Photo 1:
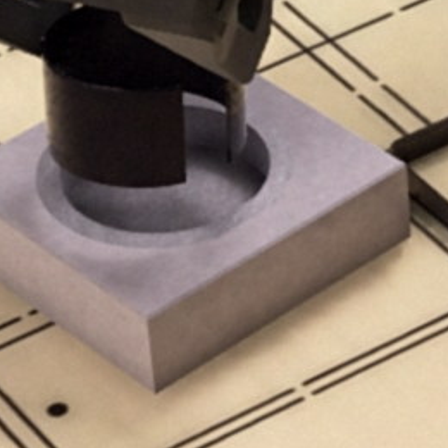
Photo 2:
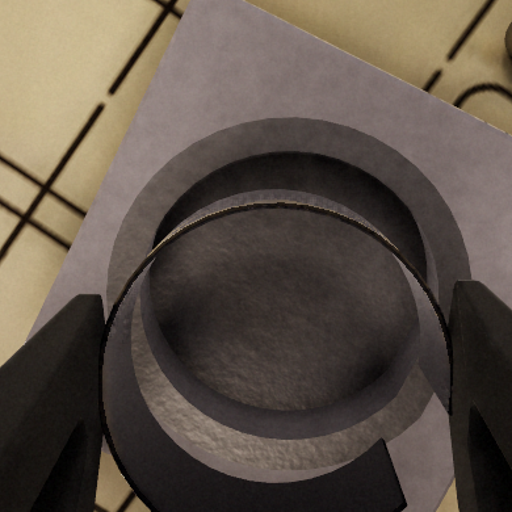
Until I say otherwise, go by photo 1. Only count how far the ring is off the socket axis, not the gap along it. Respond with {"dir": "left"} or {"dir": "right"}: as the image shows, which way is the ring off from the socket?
{"dir": "left"}
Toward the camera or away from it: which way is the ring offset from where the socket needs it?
Toward
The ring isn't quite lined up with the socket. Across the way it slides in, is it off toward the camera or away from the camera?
toward
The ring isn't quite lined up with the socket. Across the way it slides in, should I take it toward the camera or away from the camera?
away
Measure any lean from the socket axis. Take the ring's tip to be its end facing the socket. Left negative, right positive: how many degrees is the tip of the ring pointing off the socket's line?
-3°
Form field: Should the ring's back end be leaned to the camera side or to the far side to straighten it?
The back end should be leaned 6° to the camera side.
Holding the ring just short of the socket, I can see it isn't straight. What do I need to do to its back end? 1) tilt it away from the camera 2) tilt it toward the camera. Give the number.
2
